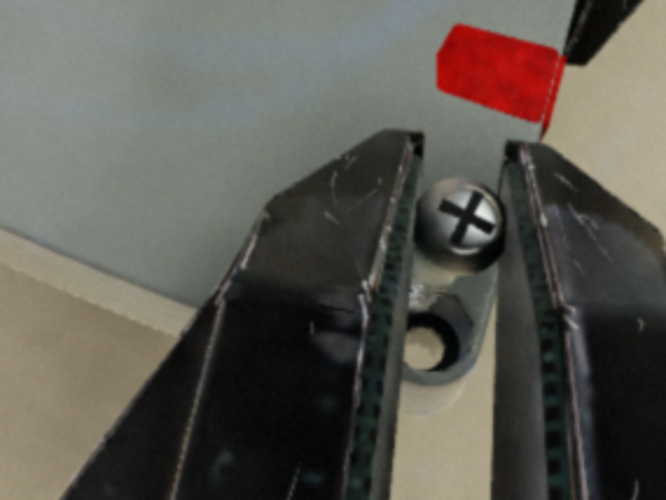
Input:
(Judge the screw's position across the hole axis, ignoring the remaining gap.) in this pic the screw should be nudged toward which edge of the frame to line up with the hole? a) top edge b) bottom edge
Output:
b
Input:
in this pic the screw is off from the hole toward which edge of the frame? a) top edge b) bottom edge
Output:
a
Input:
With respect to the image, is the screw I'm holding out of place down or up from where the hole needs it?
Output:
up
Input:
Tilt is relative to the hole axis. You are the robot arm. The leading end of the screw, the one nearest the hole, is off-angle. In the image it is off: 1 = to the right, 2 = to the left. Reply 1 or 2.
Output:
2
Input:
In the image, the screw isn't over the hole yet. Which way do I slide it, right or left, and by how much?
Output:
Right, 1.8 mm
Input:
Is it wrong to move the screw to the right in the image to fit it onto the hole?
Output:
No
